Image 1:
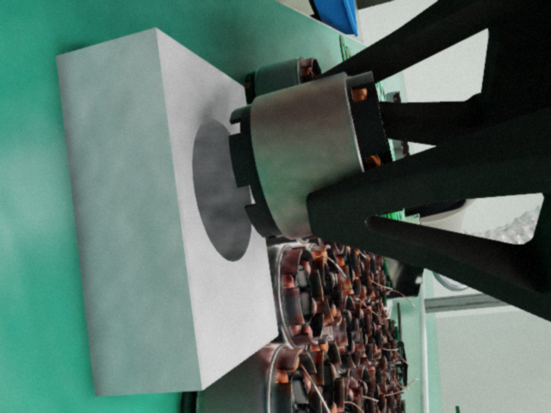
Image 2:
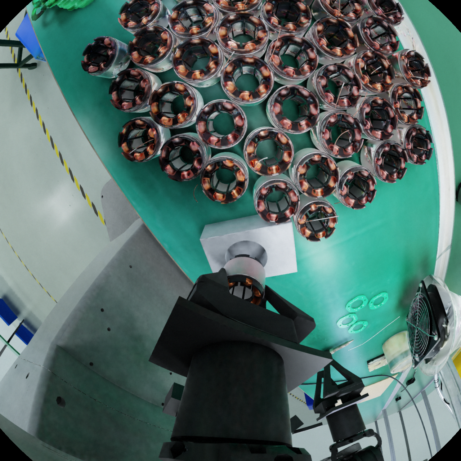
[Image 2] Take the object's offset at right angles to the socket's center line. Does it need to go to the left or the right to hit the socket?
right

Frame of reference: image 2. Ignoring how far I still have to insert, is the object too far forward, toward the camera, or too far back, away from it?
It's too far back.

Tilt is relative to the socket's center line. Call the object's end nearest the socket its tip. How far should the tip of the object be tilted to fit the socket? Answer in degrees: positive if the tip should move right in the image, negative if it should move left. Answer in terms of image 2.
-4°

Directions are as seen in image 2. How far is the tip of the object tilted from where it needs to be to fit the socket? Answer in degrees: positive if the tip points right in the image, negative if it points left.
+4°

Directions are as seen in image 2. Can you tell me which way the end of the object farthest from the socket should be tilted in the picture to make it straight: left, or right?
Right

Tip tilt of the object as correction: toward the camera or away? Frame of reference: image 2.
As correction, the tip should be tilted 2° toward the camera.
